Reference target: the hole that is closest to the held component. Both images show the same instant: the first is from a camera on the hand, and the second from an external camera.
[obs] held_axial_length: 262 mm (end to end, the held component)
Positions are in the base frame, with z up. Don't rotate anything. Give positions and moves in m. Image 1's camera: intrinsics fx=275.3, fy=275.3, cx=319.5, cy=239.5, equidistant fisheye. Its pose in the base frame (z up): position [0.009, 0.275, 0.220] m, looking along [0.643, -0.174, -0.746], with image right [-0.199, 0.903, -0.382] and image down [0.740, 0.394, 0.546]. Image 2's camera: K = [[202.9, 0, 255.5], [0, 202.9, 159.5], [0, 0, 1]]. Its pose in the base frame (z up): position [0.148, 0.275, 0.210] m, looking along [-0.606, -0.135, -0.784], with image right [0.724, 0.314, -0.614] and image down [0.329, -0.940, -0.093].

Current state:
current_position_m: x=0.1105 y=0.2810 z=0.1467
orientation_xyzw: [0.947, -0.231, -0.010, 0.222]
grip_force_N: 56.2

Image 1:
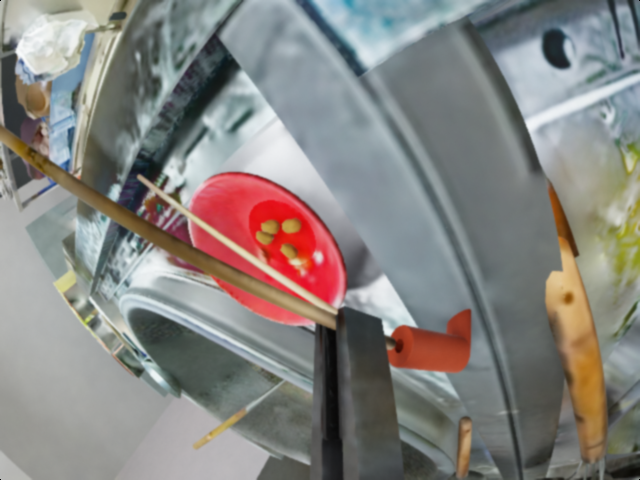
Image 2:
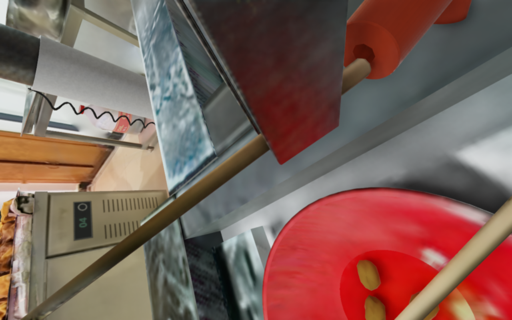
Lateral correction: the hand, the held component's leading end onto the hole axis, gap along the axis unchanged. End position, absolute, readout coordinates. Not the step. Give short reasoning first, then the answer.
Now at x=0.1105 y=0.2810 z=0.1467
Move by x=-0.0023 y=0.0010 z=0.0014
x: 0.1105 - 0.0023 = 0.1082
y: 0.2810 + 0.0010 = 0.2820
z: 0.1467 + 0.0014 = 0.1481
Answer: x=0.1082 y=0.2820 z=0.1481
